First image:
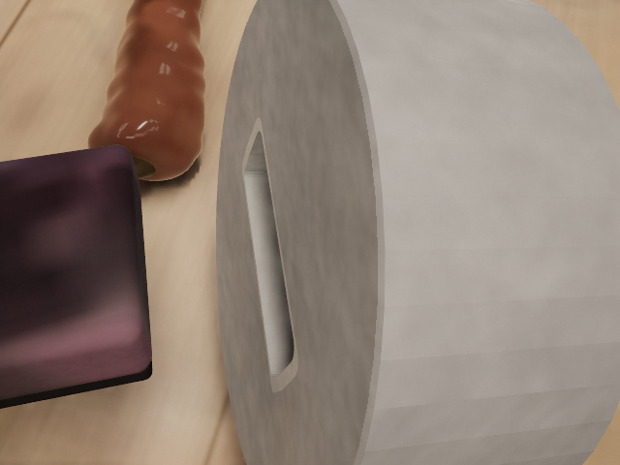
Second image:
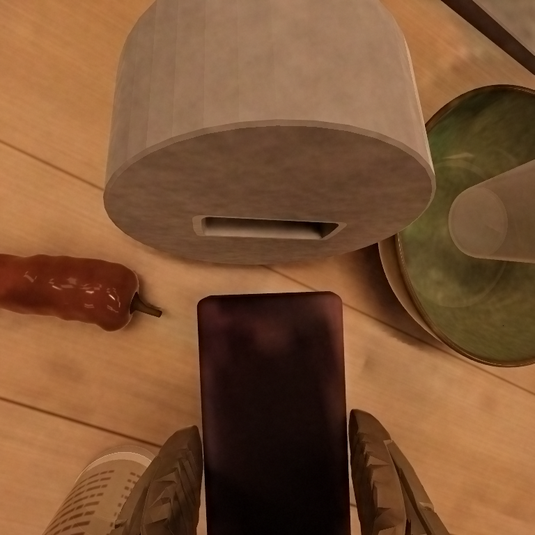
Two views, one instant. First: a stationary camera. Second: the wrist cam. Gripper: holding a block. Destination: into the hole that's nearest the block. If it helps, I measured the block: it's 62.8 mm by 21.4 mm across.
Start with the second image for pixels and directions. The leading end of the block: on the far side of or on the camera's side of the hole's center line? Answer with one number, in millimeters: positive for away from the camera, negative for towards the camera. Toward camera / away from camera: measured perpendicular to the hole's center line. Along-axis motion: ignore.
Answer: 1.5
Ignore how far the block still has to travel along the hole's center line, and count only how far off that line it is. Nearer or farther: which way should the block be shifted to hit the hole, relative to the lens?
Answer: Nearer
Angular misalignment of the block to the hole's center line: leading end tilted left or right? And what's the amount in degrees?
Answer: 0 degrees
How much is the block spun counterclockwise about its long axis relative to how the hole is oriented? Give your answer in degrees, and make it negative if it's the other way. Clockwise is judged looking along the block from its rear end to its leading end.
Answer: 15
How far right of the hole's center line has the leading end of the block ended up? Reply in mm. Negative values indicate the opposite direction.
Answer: -1.7
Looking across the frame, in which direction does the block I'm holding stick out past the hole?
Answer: To the left.
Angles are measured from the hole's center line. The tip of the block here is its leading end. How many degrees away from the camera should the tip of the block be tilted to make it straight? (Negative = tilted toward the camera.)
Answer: 14°
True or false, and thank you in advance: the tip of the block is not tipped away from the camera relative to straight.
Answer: True
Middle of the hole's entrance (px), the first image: [266, 250]
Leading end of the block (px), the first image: [143, 251]
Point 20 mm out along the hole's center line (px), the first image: [188, 251]
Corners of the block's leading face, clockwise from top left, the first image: [129, 141], [144, 194], [158, 379], [140, 332]
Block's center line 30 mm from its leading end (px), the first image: [16, 272]
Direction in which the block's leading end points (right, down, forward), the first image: [0.98, -0.17, 0.14]
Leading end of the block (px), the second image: [269, 293]
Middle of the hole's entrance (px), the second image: [269, 229]
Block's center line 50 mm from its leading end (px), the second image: [273, 402]
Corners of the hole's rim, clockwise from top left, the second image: [201, 216], [341, 223], [322, 239], [201, 235]
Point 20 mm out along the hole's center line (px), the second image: [271, 270]
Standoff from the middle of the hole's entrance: 30.7 mm
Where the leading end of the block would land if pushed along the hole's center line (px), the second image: [266, 230]
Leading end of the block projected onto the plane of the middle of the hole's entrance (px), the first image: [263, 249]
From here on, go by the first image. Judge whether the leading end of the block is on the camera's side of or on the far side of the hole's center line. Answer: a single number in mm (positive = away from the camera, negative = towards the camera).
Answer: 2.3
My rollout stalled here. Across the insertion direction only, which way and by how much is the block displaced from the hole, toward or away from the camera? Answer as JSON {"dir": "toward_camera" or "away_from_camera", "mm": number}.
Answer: {"dir": "away_from_camera", "mm": 2.3}
